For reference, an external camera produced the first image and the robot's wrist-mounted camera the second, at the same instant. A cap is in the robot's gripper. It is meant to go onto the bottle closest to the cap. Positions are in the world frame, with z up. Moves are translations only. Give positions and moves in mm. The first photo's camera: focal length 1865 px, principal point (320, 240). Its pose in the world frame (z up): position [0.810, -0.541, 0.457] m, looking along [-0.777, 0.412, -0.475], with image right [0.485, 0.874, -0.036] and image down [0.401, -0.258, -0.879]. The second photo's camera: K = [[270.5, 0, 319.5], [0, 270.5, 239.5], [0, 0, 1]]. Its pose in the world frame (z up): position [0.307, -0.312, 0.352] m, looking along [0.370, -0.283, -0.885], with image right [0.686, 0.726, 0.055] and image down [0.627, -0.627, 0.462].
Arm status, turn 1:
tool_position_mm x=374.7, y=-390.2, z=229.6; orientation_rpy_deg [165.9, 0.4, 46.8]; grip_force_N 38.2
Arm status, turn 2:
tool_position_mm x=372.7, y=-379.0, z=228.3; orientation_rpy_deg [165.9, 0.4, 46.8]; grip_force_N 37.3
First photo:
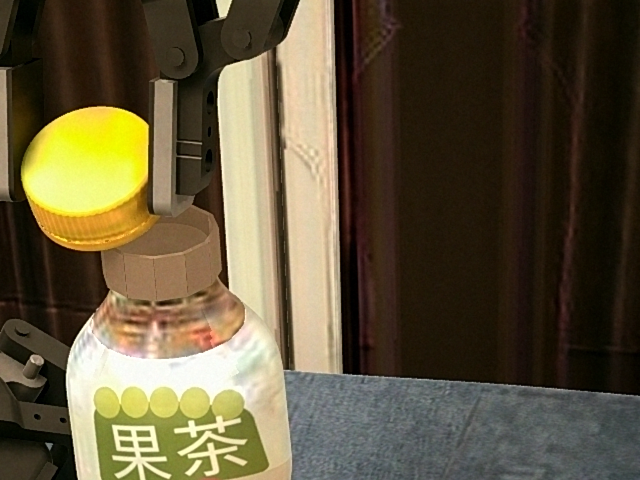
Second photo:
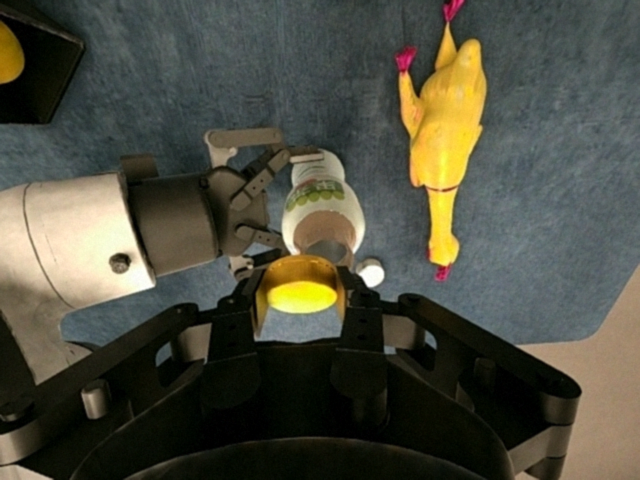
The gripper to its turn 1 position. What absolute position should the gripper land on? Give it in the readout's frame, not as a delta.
x=374.7, y=-390.2, z=229.6

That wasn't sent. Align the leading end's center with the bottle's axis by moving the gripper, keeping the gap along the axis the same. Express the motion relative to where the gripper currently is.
x=10.0, y=11.9, z=0.0
